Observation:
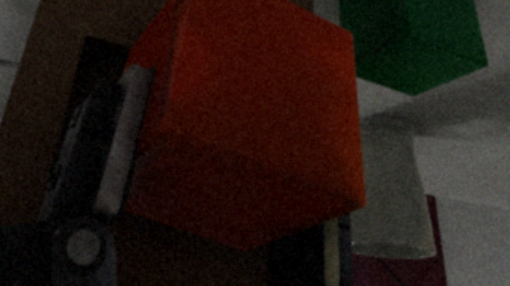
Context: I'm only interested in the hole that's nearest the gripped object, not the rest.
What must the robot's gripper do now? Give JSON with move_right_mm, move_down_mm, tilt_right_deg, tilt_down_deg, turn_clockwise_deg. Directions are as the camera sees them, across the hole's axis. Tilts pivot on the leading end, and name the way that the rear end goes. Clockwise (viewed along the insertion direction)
{"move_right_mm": -8.3, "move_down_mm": -9.5, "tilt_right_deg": -6, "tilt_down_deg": 7, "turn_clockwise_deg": -6}
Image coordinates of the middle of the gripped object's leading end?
x=184, y=144
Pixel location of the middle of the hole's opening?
x=145, y=125
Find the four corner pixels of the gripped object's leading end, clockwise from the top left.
x=129, y=48, x=257, y=103, x=246, y=253, x=85, y=199
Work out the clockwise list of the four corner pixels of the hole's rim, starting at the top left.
x=85, y=34, x=222, y=72, x=210, y=223, x=45, y=192
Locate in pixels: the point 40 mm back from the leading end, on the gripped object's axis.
x=257, y=87
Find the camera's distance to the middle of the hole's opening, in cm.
17.3 cm
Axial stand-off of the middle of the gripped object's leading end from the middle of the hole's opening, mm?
15.4 mm
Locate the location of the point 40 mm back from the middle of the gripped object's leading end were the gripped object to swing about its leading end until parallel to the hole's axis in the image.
x=242, y=102
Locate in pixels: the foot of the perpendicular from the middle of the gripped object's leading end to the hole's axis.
x=159, y=110
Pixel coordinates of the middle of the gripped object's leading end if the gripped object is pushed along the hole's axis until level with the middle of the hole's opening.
x=167, y=156
